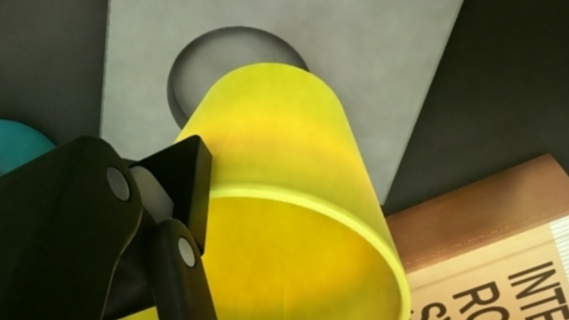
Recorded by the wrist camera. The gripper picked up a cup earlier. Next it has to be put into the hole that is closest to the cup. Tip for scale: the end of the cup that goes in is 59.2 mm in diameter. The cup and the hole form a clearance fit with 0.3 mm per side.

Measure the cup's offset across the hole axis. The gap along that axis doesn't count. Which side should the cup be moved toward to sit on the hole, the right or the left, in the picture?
left
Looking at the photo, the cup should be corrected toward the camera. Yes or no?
Yes
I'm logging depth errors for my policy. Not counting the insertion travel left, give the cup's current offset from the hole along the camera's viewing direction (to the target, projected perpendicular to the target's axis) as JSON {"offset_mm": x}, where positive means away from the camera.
{"offset_mm": 2.6}
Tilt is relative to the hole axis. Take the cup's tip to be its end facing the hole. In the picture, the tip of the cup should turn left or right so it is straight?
left
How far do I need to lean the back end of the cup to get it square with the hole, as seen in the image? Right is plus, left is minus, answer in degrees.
3°
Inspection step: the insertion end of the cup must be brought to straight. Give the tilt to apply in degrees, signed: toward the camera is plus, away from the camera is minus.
-4°
